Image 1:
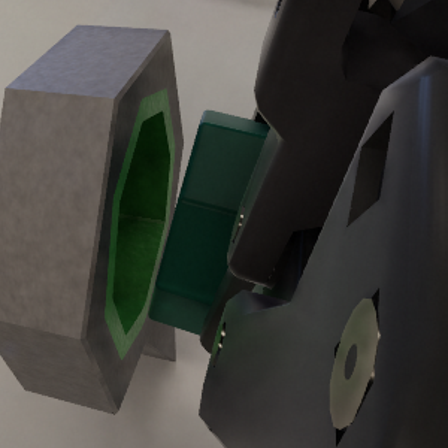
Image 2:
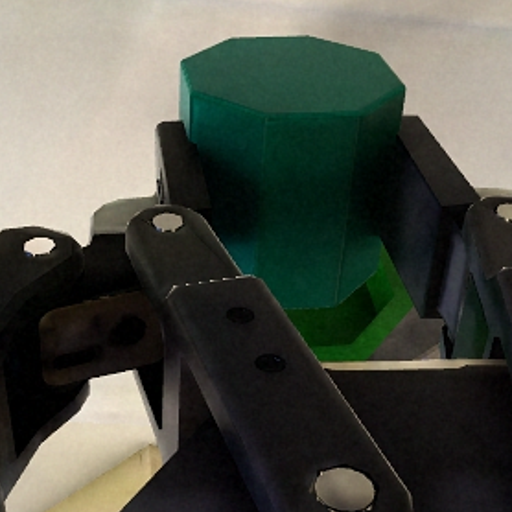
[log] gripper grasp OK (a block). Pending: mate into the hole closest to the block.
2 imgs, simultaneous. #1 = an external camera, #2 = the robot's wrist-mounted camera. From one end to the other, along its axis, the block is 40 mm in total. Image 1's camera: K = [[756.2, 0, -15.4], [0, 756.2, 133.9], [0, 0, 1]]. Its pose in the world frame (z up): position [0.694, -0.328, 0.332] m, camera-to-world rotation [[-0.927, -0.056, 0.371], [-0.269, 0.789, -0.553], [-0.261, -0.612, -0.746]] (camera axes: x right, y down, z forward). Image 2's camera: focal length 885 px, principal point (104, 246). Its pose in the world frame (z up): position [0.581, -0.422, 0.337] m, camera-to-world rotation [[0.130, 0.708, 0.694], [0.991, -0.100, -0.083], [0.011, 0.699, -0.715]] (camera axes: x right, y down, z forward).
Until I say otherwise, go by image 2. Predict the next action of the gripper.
Swing the block's back end 11° toward the camera, pivoting on its leading end. Shift the block 3.4 mm right. Then slide it straight in.
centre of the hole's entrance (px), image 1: (144, 220)
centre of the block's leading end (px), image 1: (174, 210)
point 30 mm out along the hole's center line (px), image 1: (321, 248)
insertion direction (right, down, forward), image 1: [-0.90, -0.11, 0.41]
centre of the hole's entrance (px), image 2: (288, 273)
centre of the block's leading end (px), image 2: (273, 255)
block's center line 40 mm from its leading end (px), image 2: (290, 70)
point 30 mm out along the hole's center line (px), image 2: (302, 159)
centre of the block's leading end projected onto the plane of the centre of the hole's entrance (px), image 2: (271, 271)
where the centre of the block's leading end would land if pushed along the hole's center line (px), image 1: (149, 206)
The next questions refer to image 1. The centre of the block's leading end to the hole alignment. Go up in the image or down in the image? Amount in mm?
down, 2.5 mm
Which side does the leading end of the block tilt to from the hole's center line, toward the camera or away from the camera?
toward
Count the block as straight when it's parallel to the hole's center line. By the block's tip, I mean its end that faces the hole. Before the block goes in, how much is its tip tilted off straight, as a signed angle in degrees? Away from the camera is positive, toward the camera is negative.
-9°
